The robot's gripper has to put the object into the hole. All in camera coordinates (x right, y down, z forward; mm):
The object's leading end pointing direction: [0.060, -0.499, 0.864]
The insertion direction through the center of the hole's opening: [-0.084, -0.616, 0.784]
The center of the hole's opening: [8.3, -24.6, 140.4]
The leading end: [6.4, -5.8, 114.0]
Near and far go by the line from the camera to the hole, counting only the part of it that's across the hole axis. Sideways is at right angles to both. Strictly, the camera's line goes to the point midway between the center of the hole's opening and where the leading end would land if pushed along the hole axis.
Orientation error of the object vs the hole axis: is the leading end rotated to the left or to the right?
Right
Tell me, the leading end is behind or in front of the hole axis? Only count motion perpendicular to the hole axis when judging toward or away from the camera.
In front
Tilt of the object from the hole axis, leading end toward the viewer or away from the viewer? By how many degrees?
9.9° away
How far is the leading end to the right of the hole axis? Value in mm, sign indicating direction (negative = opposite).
-4.1
